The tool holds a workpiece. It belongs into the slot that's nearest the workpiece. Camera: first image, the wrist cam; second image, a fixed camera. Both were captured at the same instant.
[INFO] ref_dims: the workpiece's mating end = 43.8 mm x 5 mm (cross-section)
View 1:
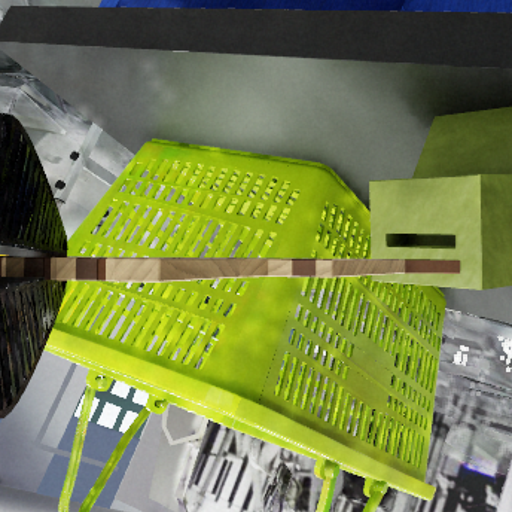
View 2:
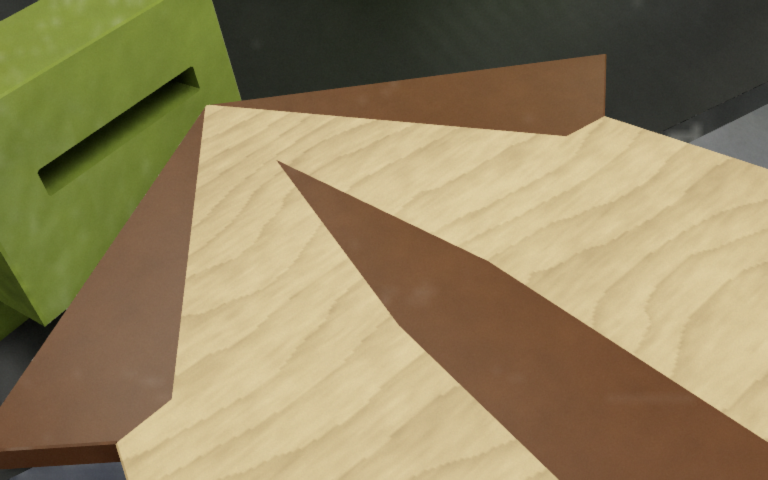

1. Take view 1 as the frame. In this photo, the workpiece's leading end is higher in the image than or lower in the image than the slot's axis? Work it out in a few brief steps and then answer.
Leading end at [373, 264], slot at [419, 240]
Gap along the axis ≈ 28.5 mm
Pushed straight in, it lands at [416, 260]
Its miss has a component of 18.9 px toward the bottom of the picture
Scale that way ≈ 2.1 px/mm
Offset = 18.9 / 2.1 = 9.0 mm
So: lower

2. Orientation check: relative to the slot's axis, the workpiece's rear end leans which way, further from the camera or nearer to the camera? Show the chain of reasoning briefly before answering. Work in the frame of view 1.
Leading end at [373, 264]
50 mm back along its center line: [308, 264]
If it were straight, that would be at [284, 272]
The difference has a component of 20.2 px nearer to the camera
At about 1.49 px/mm, that's 20.2 / 1.49 = 13.6 mm
Its rear end leans asin(13.6 / 50) = 16° that way, so its leading end points further from the camera
So: nearer

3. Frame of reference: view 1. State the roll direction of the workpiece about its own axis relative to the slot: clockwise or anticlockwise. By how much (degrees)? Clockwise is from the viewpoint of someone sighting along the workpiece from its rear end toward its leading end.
1° anticlockwise

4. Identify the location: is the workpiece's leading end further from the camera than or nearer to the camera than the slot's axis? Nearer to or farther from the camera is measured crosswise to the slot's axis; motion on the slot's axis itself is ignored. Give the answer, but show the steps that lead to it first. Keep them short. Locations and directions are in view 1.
View 1: leading end at [373, 264], slot at [419, 240]
View 2: leading end at [209, 115], slot at [125, 127]
Let g be the gap along the axis, d the offset away from view 1's camera, and s the offset downward in view 1
s ≈ 9.0 mm
In view 1 it looks 21.6 mm out along the axis: 0.69 g + 0.72 d - 0.01 s = 21.6
In view 2 it looks -7.8 mm across the axis (down is positive): -0.79 d - 0.61 s = -7.8
Solving: g = 28.4 mm, d = 2.9 mm
So: further

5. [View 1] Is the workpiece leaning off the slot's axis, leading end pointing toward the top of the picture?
no

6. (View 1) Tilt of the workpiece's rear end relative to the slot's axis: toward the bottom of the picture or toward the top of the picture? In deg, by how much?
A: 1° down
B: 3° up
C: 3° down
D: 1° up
B

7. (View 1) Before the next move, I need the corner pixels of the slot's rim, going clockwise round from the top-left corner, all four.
[385, 233], [455, 234], [456, 249], [386, 246]

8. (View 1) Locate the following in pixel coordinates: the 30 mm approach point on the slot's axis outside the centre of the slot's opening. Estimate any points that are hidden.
[373, 244]

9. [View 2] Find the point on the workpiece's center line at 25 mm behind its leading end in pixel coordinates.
[279, 170]

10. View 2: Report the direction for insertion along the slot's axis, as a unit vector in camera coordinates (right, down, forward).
[-0.81, -0.29, 0.52]

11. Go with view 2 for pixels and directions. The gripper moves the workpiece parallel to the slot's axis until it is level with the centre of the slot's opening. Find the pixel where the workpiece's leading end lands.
[117, 87]

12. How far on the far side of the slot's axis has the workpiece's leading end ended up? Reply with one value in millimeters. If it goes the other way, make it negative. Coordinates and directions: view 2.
-5.1

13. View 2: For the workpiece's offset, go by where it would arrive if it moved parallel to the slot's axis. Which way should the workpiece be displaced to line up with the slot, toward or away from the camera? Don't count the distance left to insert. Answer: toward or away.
away

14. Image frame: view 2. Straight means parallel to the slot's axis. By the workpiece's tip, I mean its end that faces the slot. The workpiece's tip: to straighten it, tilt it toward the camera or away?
Toward, by 8°.

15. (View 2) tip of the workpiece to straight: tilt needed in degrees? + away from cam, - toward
-8°
